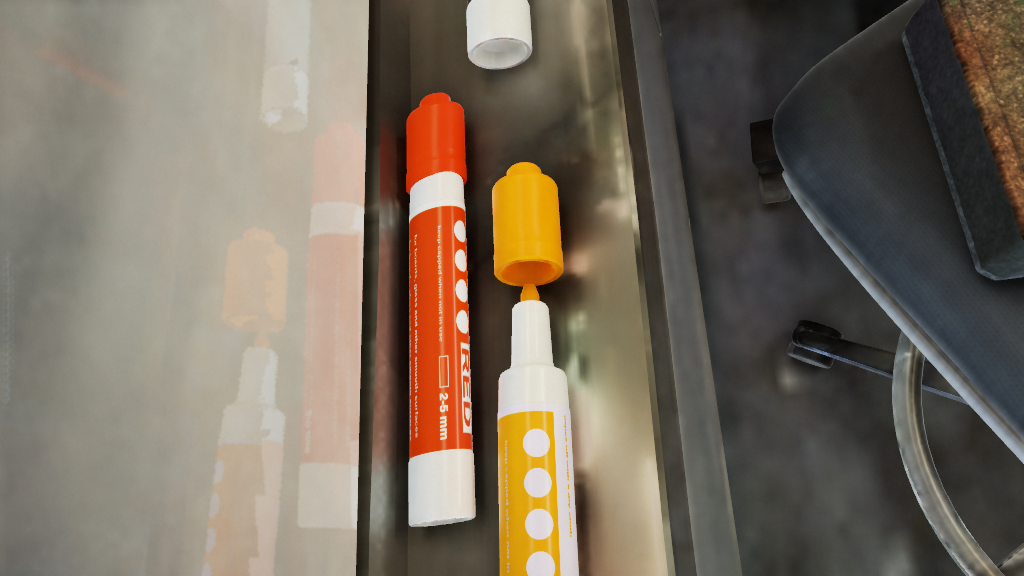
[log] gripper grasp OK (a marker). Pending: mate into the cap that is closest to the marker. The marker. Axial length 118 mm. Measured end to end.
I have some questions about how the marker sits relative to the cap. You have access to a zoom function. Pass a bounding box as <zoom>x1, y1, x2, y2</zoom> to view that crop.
<zoom>470, 220, 630, 380</zoom>
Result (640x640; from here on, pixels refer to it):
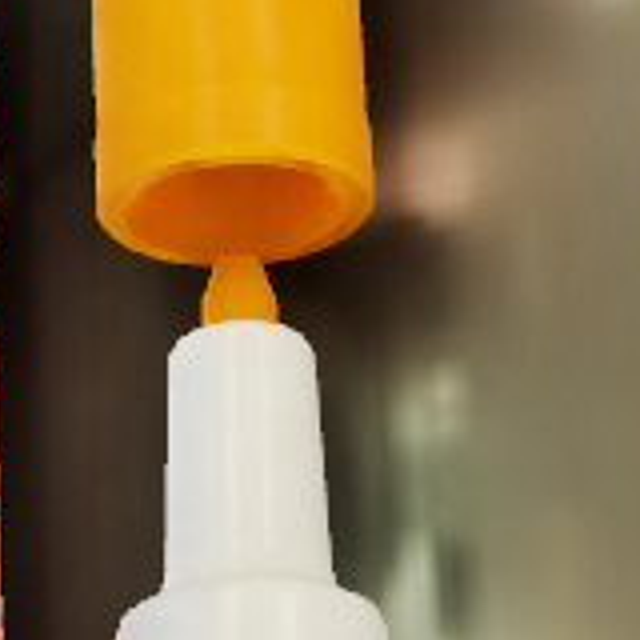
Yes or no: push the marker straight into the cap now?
No. Swing the marker's rear end 3° to the far side, pivoting on its leading end. Move the marker 3.4 mm to the near side. Then push it straight in.
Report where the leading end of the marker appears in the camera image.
(238, 259)
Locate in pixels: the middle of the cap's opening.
(236, 212)
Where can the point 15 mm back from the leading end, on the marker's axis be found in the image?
(246, 472)
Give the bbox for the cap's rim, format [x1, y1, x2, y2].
[128, 166, 343, 255]
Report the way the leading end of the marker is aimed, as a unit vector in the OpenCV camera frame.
[-0.02, -0.90, 0.44]
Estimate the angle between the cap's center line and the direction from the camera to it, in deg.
66
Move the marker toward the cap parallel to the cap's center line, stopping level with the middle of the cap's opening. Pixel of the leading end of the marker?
(236, 233)
